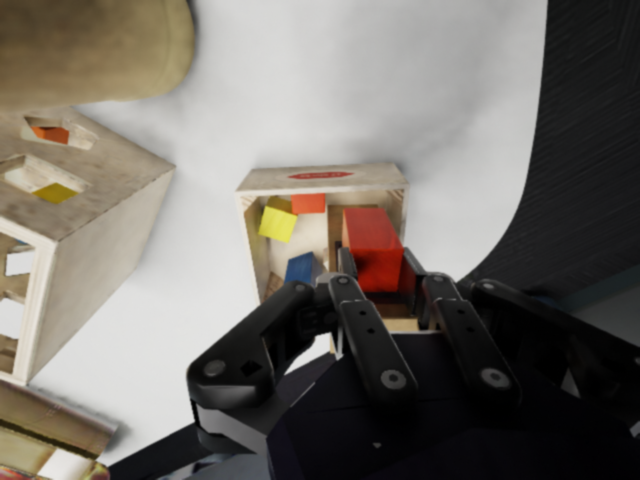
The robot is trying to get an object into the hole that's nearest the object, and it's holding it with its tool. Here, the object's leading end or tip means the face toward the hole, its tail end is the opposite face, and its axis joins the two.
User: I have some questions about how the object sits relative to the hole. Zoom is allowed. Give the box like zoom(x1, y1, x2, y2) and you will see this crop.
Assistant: zoom(300, 180, 440, 320)
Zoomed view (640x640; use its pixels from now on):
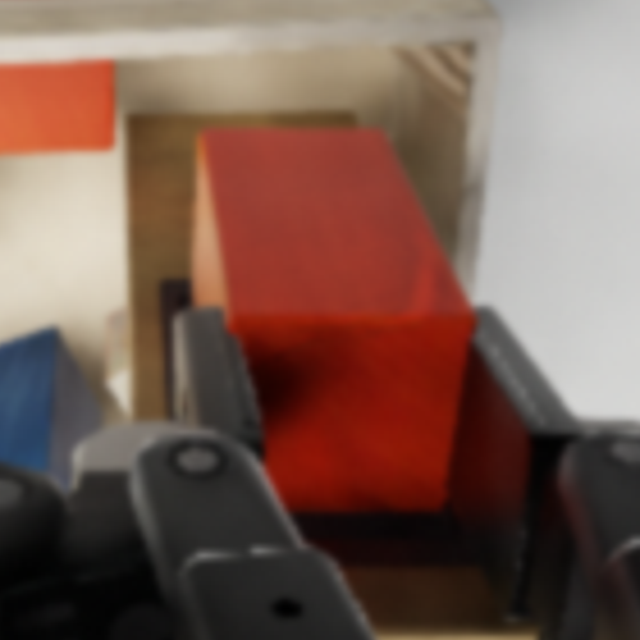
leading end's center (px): (303, 388)
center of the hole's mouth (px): (297, 399)
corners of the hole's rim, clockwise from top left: (176, 294), (372, 291), (455, 538), (197, 540)
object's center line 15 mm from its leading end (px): (311, 297)
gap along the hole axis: 0.07 cm
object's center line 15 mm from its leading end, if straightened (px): (309, 298)
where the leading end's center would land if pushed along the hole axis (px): (303, 392)
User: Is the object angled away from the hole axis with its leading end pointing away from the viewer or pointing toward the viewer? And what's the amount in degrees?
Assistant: 1 degree toward
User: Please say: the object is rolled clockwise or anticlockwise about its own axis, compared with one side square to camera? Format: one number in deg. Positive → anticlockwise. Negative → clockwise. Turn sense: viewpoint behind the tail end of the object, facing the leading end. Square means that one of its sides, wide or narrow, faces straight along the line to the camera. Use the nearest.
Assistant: 10
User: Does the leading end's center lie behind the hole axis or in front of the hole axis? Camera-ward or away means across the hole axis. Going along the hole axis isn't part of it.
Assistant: behind
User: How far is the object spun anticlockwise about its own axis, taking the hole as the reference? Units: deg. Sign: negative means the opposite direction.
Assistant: 0
